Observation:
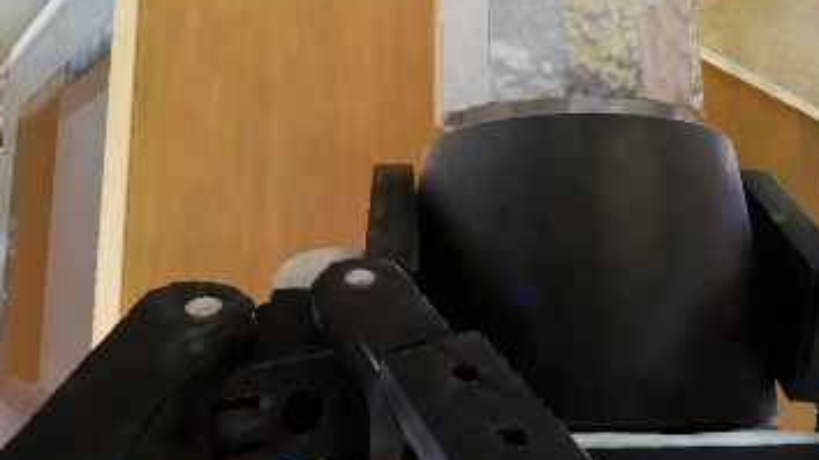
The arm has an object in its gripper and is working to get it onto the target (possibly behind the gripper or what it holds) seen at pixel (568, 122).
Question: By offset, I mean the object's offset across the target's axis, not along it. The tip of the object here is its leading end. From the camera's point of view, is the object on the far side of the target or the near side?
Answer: The near side
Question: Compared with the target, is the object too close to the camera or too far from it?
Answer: Too close
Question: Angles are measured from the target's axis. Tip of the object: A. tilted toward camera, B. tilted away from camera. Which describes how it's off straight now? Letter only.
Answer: B
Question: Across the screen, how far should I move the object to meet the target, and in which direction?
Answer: 1 mm to the left
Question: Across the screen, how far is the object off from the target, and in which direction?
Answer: 1 mm to the right
